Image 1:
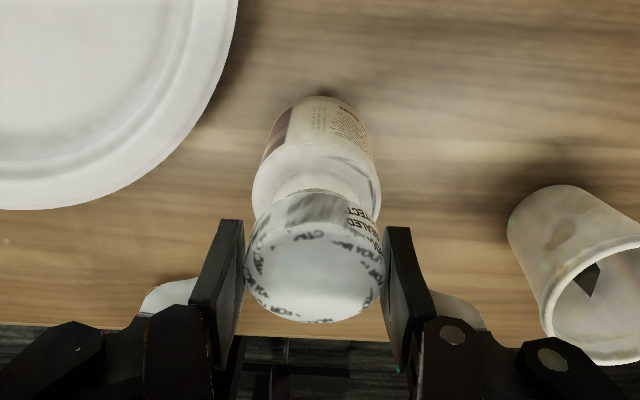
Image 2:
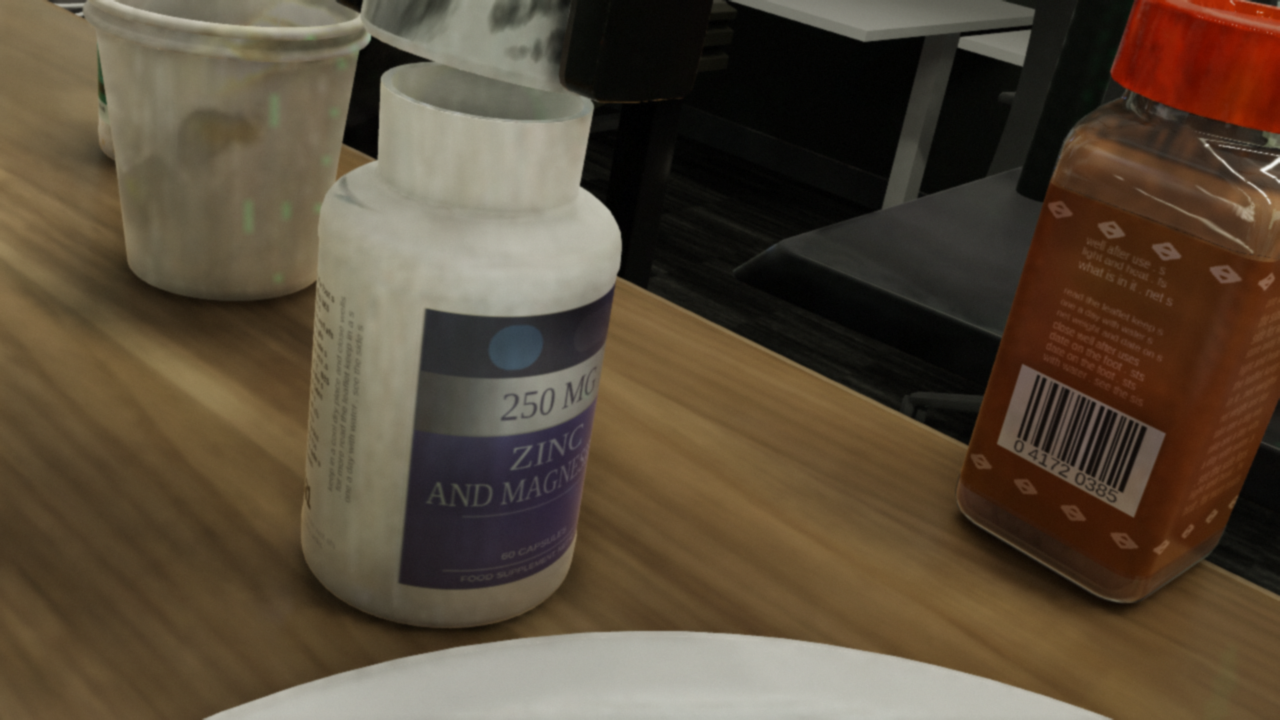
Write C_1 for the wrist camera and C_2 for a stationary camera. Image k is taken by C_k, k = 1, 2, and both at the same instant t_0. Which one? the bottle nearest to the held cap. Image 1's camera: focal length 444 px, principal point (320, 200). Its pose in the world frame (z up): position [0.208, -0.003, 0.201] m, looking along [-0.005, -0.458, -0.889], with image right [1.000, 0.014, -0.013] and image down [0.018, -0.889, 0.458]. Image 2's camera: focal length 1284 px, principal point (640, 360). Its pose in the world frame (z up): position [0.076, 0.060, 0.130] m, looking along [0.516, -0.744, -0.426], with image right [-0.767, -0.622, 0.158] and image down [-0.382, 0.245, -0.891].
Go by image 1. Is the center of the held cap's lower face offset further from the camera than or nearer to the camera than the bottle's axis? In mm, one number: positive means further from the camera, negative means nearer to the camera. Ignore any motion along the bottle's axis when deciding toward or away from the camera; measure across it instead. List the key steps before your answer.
Image 1: leading end at (315, 240), bottle at (315, 232)
Image 2: leading end at (492, 61), bottle at (488, 90)
Let g be the gap along the axis, d the offset away from image 1's camera, and s the offset to the right in image 1
s ≈ 0.2 mm
In image 1 it looks 2.4 mm out along the axis: 0.52 g + 0.85 d = 2.4
In image 2 it looks 4.1 mm out along the axis: 0.97 g + 0.18 d + 0.18 s = 4.1
Solving: g = 4.1 mm, d = 0.3 mm
So: 0.3
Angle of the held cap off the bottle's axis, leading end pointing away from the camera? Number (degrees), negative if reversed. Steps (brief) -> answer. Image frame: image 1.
Leading end at (315, 240)
10 mm back along its center line: (314, 263)
If it were straight, that would be at (314, 259)
The difference has a component of 4.6 px further from the camera
At about 2.88 px/mm, that's 4.6 / 2.88 = 1.6 mm
Its rear end leans asin(1.6 / 10) = 9° that way, so its leading end points nearer to the camera
So: -9
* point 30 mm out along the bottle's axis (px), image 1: (312, 294)
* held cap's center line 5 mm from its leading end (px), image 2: (499, 27)
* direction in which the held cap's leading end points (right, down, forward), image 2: [-0.26, 0.92, 0.30]
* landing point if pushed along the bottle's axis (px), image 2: (489, 89)
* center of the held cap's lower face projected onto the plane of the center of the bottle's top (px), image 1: (315, 233)
